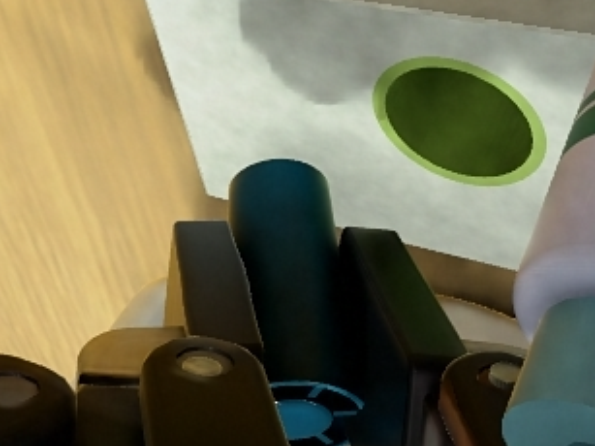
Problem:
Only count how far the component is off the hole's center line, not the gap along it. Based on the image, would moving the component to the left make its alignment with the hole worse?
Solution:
Yes
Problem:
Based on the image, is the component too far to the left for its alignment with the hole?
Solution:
Yes
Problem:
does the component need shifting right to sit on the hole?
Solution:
yes
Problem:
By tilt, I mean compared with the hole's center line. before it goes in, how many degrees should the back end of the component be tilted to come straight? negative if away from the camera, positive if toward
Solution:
-8°
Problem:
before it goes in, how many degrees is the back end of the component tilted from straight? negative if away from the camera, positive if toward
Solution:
+8°
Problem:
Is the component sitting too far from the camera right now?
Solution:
Yes
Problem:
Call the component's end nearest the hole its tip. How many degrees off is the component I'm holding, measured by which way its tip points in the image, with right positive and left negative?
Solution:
-26°
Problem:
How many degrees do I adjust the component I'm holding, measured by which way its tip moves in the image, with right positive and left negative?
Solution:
26°
